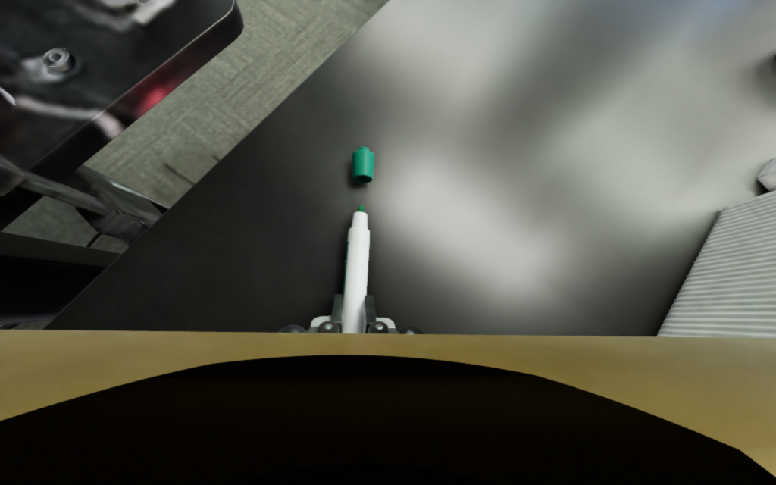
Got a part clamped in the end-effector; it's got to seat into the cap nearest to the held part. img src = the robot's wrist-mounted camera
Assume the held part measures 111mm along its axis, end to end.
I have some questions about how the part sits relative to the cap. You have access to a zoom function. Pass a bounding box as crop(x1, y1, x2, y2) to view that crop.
crop(300, 170, 400, 270)
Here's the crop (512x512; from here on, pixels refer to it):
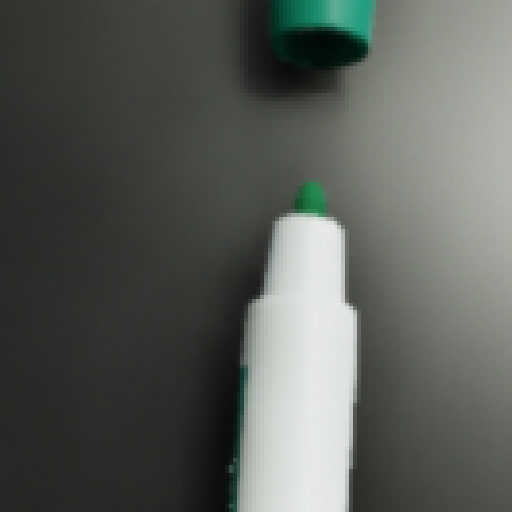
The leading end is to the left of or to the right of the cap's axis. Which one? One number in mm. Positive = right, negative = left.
0
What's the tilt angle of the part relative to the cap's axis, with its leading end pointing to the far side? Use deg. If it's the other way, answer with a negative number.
1.2
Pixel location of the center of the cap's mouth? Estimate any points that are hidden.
(320, 48)
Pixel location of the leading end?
(311, 185)
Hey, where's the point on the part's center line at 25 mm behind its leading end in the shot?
(300, 334)
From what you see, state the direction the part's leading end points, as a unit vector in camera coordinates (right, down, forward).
[0.04, -0.97, 0.23]
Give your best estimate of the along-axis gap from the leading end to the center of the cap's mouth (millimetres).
24 mm
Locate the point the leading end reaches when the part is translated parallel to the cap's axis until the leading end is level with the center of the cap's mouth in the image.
(319, 48)
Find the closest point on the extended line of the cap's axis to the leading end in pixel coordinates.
(312, 185)
